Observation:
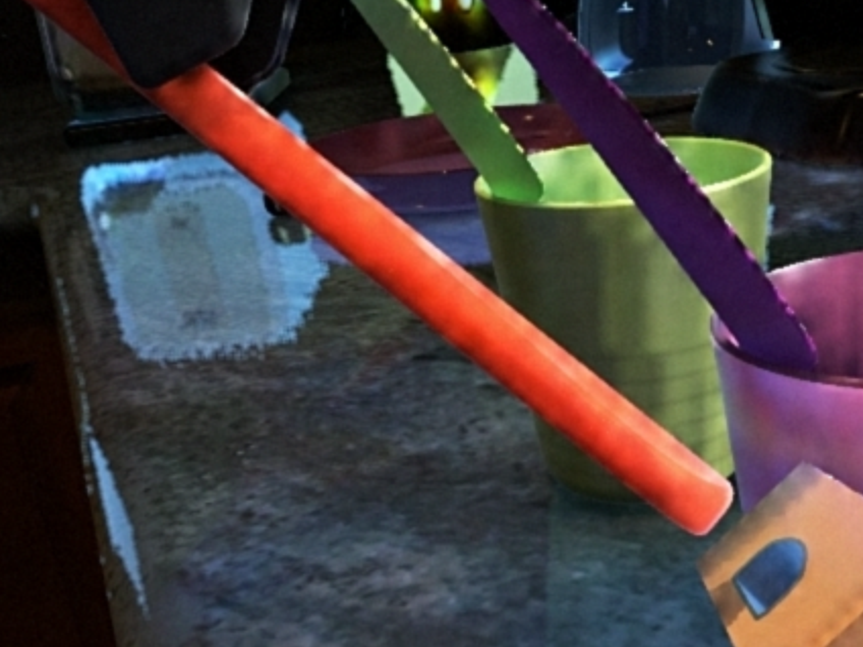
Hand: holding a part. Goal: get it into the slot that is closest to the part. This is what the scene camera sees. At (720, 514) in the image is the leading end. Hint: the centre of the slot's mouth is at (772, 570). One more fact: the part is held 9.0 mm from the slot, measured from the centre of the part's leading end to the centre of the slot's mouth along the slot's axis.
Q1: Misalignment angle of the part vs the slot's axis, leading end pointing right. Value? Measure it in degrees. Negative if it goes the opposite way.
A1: 8
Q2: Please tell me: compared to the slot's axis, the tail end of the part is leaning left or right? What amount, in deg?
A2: left, 8°
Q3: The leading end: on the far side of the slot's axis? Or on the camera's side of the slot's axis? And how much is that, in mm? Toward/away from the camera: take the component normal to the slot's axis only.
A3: camera's side, 0.2 mm
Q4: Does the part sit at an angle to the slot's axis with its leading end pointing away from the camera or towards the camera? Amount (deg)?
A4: 0°
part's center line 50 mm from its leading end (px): (367, 233)
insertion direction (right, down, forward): [0.69, 0.71, 0.14]
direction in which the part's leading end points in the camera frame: [0.78, 0.61, 0.12]
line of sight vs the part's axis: 81°
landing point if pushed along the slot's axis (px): (773, 570)
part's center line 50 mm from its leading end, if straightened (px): (407, 186)
